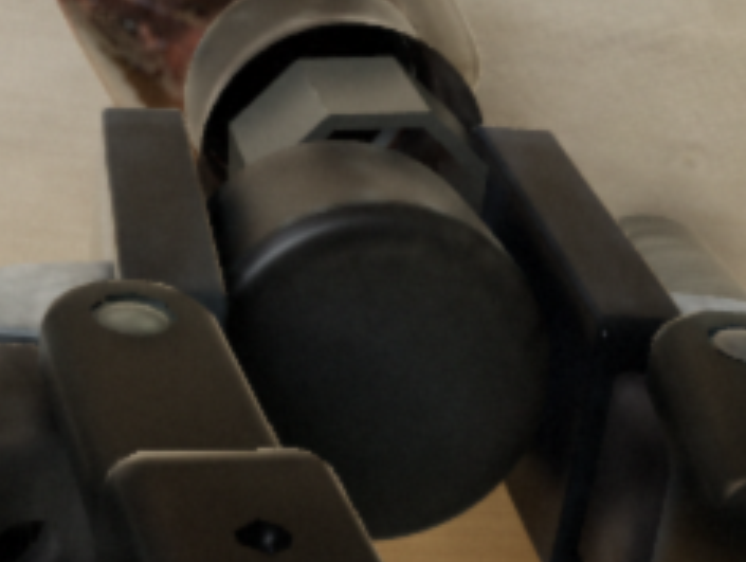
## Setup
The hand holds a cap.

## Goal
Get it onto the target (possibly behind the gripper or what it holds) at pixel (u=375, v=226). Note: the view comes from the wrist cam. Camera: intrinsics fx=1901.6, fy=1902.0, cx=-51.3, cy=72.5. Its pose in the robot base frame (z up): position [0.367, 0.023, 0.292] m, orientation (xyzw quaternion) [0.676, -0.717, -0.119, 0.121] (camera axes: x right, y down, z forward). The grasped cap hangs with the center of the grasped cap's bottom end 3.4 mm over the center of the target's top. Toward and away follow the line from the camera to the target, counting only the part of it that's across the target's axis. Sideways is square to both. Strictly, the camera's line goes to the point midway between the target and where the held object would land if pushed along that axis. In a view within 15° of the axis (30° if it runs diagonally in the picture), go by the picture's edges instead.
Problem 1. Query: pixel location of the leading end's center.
(329, 292)
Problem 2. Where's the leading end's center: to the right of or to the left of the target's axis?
left
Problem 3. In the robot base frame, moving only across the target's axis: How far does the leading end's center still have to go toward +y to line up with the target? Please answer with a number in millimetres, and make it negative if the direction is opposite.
-4
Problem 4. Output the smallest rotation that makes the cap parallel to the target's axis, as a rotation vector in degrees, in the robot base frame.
[1, -5, 0]
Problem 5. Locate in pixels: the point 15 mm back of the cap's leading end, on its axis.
(366, 364)
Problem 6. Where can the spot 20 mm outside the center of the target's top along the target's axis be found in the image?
(435, 336)
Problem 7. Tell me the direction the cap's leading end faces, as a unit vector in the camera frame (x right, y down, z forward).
[0.01, -0.25, 0.97]
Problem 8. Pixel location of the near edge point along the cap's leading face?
(260, 156)
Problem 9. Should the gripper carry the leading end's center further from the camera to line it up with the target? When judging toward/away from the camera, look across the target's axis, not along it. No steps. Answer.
no
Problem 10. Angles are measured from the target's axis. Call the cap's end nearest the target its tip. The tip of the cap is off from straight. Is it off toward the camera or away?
away
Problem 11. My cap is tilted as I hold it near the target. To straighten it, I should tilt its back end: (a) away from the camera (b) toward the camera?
a
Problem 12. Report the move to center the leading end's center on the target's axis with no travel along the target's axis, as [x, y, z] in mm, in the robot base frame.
[4.2, -4.5, 0.0]
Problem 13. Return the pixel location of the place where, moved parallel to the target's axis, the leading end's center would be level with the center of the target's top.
(321, 274)
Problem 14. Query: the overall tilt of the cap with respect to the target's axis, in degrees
5 degrees
